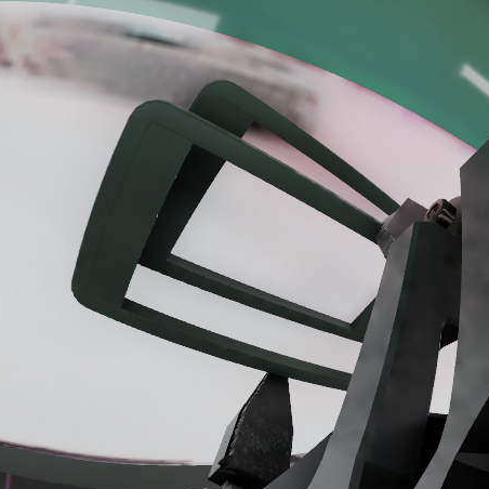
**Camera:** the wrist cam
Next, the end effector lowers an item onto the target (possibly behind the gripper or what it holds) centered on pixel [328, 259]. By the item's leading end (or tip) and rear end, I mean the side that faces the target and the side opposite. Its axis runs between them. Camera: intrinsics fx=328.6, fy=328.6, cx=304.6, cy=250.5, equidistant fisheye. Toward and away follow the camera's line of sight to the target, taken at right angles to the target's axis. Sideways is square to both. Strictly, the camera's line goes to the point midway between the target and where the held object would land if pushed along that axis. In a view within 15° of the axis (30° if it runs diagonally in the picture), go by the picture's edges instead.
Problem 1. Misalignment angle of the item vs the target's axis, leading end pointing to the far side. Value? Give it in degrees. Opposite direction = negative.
8
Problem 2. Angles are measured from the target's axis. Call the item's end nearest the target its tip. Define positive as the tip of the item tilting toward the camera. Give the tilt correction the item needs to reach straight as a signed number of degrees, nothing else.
8
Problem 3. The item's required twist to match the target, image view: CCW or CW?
CW
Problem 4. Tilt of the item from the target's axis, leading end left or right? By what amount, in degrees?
1° right
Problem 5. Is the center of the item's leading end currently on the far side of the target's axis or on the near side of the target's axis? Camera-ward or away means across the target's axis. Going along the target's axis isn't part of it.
Near side
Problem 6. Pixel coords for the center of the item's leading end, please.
(306, 294)
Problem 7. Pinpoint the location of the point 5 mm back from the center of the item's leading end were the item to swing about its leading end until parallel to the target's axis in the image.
(310, 302)
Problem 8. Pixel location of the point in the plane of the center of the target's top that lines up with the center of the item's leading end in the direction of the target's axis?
(292, 265)
